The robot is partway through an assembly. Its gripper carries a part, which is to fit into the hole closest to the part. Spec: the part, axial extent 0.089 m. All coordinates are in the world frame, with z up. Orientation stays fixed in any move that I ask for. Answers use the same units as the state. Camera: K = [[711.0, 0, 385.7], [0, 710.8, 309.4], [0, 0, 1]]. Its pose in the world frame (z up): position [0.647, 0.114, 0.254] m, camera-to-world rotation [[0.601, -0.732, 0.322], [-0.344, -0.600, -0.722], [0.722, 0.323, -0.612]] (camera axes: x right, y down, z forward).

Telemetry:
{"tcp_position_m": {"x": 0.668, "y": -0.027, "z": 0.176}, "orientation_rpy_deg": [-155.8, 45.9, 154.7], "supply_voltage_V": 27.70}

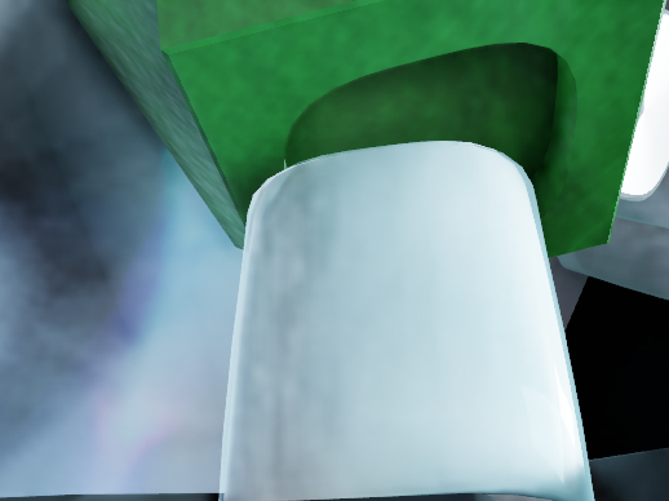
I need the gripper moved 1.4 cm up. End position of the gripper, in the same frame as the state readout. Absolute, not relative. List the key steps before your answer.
Now at {"x": 0.668, "y": -0.027, "z": 0.176}
Move by {"x": 0.000, "y": 0.000, "z": 0.014}
x: 0.668 + 0.000 = 0.668
y: -0.027 + 0.000 = -0.027
z: 0.176 + 0.014 = 0.190
So: {"x": 0.668, "y": -0.027, "z": 0.190}
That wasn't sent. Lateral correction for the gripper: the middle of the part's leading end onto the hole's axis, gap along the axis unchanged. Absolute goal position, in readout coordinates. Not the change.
{"x": 0.679, "y": -0.016, "z": 0.189}
